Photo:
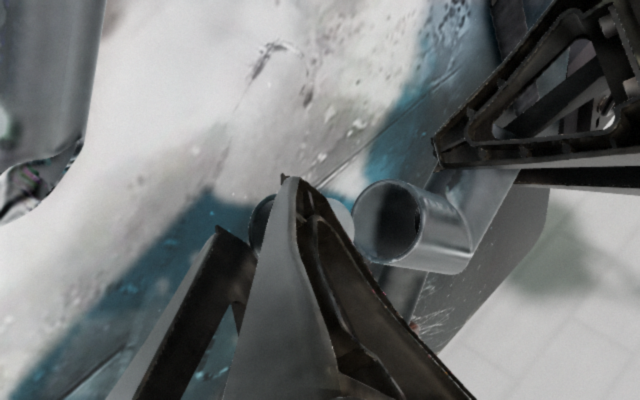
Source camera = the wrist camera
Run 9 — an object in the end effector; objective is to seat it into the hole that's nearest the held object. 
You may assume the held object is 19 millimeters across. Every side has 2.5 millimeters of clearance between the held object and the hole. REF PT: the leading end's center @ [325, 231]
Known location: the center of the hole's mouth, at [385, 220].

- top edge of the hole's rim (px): [394, 184]
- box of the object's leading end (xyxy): [296, 198, 355, 265]
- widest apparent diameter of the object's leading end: 68 px
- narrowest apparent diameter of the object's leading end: 59 px
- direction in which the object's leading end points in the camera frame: [0.50, 0.04, 0.86]
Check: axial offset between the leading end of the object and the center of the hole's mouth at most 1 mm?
no
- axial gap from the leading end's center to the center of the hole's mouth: 31.1 mm
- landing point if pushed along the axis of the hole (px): [380, 243]
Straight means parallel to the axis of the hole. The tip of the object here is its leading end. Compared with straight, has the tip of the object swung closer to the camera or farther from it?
farther
